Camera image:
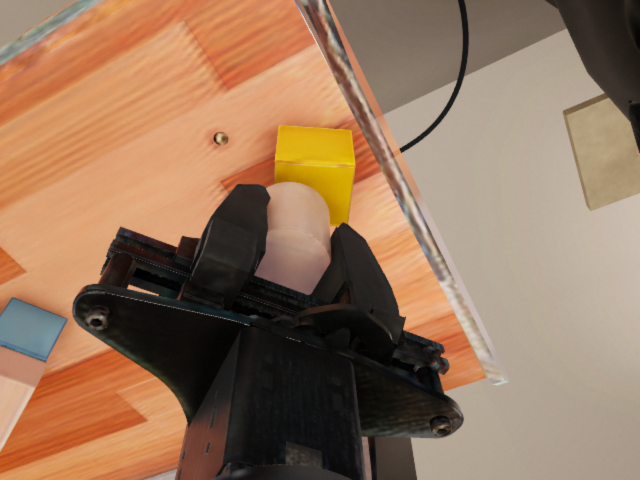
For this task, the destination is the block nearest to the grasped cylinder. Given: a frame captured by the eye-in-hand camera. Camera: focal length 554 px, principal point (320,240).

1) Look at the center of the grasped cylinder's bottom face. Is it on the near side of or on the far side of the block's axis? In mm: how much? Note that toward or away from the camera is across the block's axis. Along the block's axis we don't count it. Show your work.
Leading end at (289,216), block at (312,195)
Gap along the axis ≈ 7.0 mm
Pushed straight on, it lands at (290,205)
Its miss has a component of 11.1 px to the far side
Scale that way ≈ 2.27 px/mm
Offset = 11.1 / 2.27 = 4.9 mm
Final answer: 4.9 mm to the far side
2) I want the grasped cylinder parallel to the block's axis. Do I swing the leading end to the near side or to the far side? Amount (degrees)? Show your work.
Leading end at (289,216)
30 mm back along its center line: (286,265)
If it were straight, that would be at (286,267)
The difference has a component of 2.0 px to the near side
At about 2.42 px/mm, that's 2.0 / 2.42 = 0.8 mm
Its tail end leans asin(0.8 / 30) = 2° that way, so its leading end points to the far side
Final answer: 2 deg to the near side
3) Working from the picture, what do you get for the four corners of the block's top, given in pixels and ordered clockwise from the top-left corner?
(274,159), (356,165), (348,228), (272,224)
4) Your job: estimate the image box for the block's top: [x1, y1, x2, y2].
[272, 159, 356, 228]
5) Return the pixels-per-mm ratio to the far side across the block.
2.3
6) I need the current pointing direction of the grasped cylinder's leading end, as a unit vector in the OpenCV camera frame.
[-0.01, -0.57, 0.82]
